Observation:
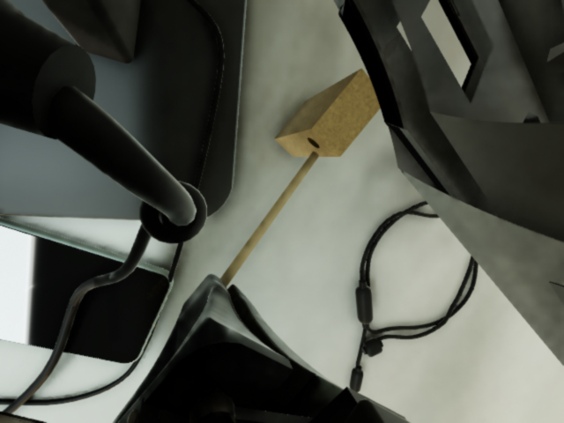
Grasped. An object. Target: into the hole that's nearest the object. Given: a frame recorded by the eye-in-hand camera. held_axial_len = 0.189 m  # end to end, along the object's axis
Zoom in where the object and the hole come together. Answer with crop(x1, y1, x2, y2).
crop(270, 100, 370, 200)
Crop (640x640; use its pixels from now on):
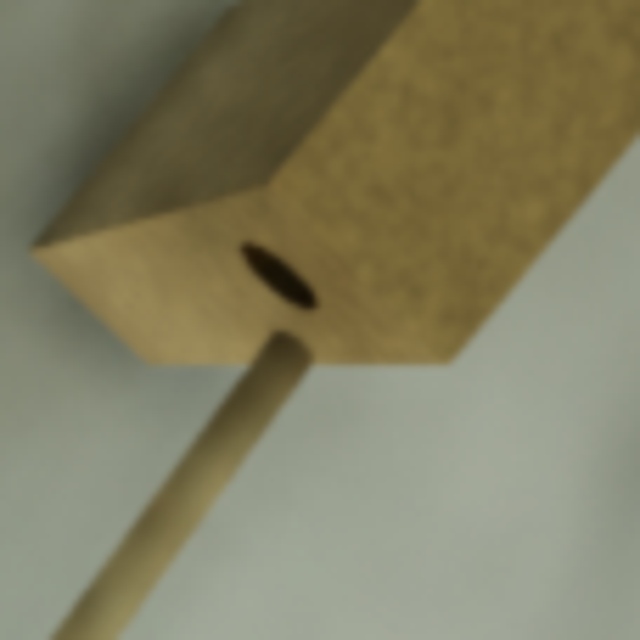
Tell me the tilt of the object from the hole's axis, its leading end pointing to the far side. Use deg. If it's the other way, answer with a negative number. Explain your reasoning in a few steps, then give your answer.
If it were straight, the object would be seen about 75° from end-on
It's seen about 65° from end-on
Its rear end leans 75 - 65 = 10° to the near side, so its leading end points to the far side
Answer: 10
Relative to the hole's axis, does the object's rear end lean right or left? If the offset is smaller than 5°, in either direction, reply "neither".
neither
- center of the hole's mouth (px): (279, 277)
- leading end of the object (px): (292, 348)
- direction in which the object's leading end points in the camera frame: [0.57, -0.80, 0.19]
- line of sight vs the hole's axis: 74°
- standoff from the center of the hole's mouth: 3.1 mm
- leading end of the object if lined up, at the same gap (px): (254, 306)
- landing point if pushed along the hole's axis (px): (316, 319)
